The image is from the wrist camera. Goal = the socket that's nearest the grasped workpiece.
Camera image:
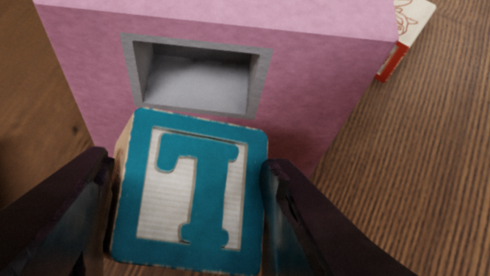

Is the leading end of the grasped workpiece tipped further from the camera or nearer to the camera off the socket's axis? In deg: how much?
nearer, 11°
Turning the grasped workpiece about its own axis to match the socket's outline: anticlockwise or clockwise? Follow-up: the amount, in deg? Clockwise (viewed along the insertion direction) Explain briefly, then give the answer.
Across its leading end, its midline runs from [125, 121] to [243, 143]
Matched to the socket, that would run from [125, 126] to [247, 139]
So it's rolled about 17° clockwise
Answer: anticlockwise, 17°
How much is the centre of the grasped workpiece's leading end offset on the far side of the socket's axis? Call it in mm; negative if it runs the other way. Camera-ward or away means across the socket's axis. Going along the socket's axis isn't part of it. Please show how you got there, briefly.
Leading end at [186, 133], socket at [194, 81]
Gap along the axis ≈ 17.5 mm
Pushed straight in, it lands at [195, 73]
Its miss has a component of 7.8 px nearer to the camera
Scale that way ≈ 2.03 px/mm
Offset = 7.8 / 2.03 = 3.8 mm
Answer: -3.8
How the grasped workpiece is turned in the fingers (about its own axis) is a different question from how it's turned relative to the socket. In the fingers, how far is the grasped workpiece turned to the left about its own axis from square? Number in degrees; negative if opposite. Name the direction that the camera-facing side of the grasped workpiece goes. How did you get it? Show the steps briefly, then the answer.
Across its leading end, its midline runs from [125, 121] to [243, 143]
Square in the fingers, that would run from [125, 126] to [247, 140]
So it's rolled about 15° to the right
Answer: -15
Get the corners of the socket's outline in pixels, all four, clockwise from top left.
[132, 40], [260, 54], [246, 114], [142, 102]
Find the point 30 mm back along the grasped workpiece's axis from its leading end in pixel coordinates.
[169, 265]
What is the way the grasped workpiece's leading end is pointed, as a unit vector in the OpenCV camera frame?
[0.11, -0.93, 0.36]
